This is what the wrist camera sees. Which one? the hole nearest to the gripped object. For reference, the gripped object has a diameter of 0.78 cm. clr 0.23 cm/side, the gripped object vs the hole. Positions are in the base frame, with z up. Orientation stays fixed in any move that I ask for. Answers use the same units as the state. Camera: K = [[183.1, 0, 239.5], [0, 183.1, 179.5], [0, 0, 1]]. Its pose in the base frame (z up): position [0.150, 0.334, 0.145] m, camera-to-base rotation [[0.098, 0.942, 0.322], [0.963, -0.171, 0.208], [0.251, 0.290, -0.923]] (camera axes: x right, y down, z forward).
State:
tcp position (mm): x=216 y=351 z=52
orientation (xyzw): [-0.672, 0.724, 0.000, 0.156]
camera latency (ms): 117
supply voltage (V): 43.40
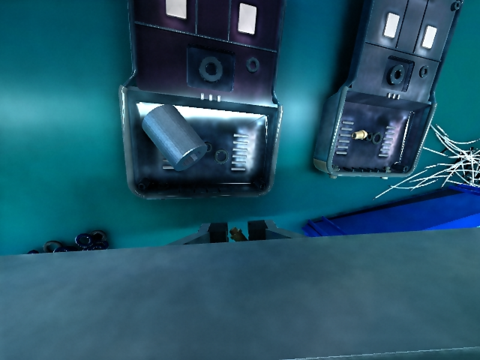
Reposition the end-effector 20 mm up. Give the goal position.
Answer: x=216 y=351 z=72

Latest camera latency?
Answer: 117 ms
